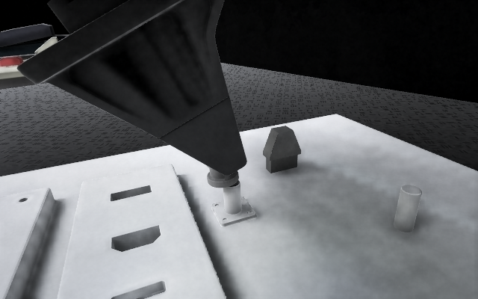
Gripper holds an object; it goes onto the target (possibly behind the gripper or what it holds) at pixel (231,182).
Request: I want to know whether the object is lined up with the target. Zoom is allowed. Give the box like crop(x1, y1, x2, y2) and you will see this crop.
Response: crop(160, 150, 260, 250)
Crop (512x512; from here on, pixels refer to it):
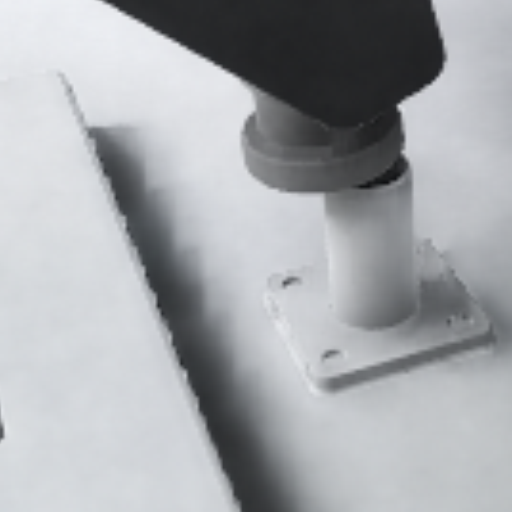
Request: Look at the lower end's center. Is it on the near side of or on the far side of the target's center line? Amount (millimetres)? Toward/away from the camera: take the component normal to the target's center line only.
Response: Near side, 0.7 mm
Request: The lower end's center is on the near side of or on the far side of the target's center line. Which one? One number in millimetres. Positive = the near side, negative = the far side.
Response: 0.7
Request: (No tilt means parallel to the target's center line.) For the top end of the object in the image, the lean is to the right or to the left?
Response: left
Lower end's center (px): [325, 153]
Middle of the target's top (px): [365, 166]
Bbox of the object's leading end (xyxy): [245, 113, 405, 196]
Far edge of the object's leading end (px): [323, 114]
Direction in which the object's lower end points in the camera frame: [0.10, 0.91, 0.41]
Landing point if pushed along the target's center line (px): [326, 173]
